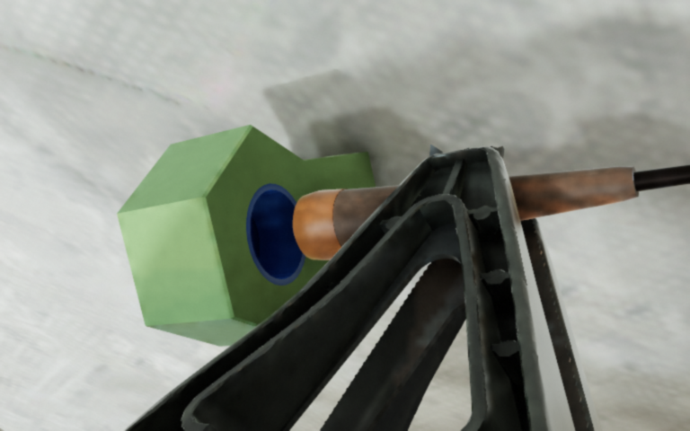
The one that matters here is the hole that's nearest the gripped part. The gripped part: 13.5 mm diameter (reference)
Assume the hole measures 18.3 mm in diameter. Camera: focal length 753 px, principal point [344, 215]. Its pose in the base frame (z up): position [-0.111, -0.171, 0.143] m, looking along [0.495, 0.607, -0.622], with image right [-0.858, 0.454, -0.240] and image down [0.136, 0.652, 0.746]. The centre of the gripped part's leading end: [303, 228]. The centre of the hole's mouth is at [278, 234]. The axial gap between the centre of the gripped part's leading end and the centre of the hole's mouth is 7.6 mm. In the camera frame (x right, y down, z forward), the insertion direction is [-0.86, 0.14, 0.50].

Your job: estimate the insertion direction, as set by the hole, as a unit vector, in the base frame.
[1.00, 0.00, 0.00]

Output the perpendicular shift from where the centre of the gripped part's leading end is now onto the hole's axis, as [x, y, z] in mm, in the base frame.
[0.0, 1.6, -1.0]

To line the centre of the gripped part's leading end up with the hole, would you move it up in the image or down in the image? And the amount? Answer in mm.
0 mm

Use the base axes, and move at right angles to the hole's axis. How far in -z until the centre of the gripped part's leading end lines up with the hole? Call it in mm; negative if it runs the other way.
+1

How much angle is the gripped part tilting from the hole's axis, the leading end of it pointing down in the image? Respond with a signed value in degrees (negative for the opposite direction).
-1

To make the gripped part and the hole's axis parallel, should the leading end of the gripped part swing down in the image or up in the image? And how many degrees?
down, 1 deg

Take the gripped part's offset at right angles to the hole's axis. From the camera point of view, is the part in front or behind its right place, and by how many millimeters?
In front, 2 mm

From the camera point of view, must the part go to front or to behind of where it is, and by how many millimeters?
To behind, 2 mm
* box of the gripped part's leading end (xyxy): [286, 197, 320, 258]
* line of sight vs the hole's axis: 55 deg
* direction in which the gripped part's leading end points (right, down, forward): [-0.86, 0.12, 0.50]
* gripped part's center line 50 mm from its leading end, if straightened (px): [558, 188]
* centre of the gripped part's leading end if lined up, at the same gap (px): [309, 229]
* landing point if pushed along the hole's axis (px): [272, 232]
